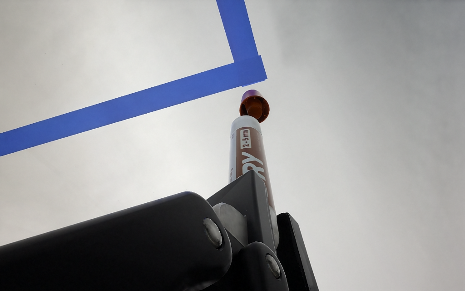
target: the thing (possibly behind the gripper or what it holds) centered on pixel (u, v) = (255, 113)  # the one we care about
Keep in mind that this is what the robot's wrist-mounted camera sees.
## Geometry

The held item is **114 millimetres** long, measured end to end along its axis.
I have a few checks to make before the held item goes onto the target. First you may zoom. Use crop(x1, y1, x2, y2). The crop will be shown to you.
crop(190, 90, 290, 190)
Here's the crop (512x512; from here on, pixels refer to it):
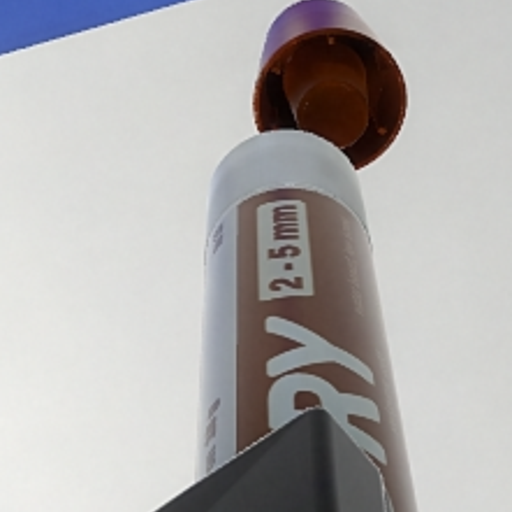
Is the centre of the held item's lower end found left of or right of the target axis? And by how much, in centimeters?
left, 0.73 cm
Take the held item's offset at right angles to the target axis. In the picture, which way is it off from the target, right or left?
left
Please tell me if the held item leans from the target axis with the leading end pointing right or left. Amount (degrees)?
right, 1°
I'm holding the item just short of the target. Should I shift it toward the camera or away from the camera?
I should shift it toward the camera.
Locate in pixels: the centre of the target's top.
[333, 117]
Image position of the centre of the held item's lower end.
[284, 201]
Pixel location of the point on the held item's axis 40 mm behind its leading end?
[295, 371]
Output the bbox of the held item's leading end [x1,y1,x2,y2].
[207, 128, 361, 271]
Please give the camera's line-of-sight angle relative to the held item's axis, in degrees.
23°
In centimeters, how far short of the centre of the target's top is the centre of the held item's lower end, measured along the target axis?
1.32 cm
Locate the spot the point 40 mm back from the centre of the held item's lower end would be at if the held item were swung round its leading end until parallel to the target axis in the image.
[305, 367]
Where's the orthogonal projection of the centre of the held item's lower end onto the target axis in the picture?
[342, 156]
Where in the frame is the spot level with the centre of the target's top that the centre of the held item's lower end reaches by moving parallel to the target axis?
[279, 160]
